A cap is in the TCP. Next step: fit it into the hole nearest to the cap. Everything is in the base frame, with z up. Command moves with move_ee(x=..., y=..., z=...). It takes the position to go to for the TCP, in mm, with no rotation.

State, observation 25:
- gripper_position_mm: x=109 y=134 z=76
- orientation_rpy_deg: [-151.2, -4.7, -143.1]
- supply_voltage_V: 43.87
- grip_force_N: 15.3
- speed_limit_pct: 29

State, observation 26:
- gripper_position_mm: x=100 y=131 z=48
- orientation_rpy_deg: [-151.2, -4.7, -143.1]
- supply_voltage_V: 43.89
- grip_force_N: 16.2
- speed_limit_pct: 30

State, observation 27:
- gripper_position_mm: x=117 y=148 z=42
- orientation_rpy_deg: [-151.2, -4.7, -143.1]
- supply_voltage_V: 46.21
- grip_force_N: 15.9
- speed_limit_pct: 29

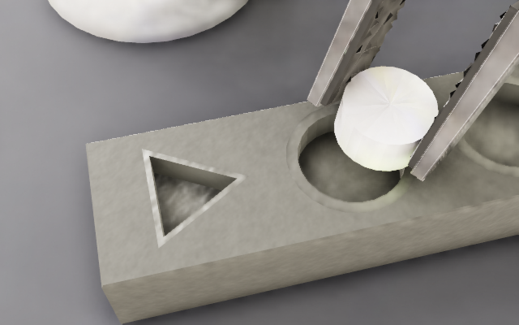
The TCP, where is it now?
x=117 y=148 z=42
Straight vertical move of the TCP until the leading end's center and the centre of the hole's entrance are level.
move_ee(x=117, y=148, z=40)
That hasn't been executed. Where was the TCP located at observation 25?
x=109 y=134 z=76
